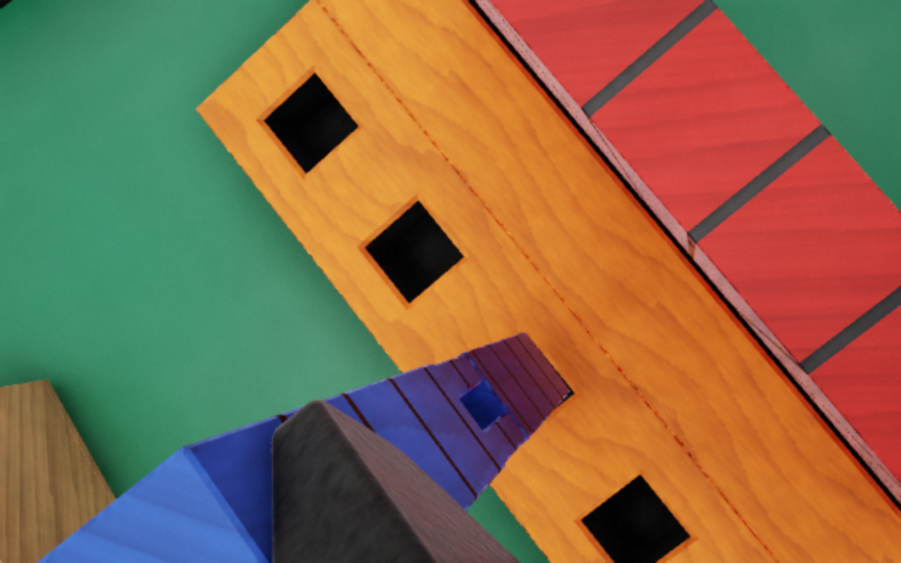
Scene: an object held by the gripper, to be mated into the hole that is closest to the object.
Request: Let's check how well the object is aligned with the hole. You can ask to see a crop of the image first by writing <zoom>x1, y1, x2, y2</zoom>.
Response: <zoom>400, 260, 630, 490</zoom>
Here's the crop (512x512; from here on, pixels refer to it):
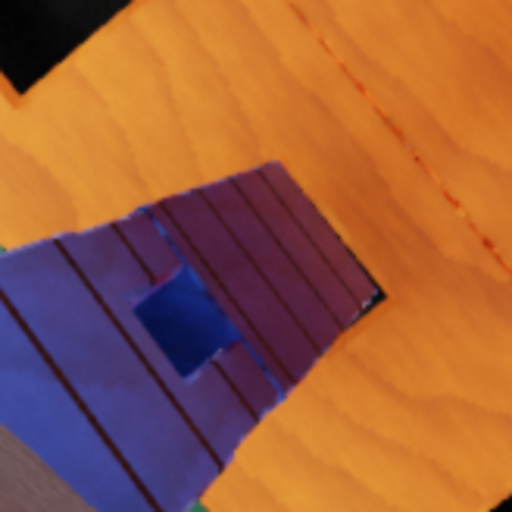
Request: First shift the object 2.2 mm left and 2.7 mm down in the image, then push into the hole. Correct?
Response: Yes. It's already straight, so go ahead.
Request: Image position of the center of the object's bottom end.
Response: [263, 274]
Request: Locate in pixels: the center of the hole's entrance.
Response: [268, 283]
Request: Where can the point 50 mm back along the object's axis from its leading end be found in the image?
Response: [154, 348]
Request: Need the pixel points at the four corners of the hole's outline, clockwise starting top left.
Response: [146, 268], [280, 157], [394, 299], [256, 408]
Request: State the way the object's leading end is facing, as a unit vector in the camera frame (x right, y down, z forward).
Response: [0.20, 0.00, 0.98]
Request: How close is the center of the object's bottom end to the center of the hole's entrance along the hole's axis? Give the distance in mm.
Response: Can't tell exactly when looking along the axis: probably 9 to 31 mm. A side view would settle it.
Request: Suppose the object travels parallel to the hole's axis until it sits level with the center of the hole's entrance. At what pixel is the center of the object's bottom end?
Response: [292, 255]
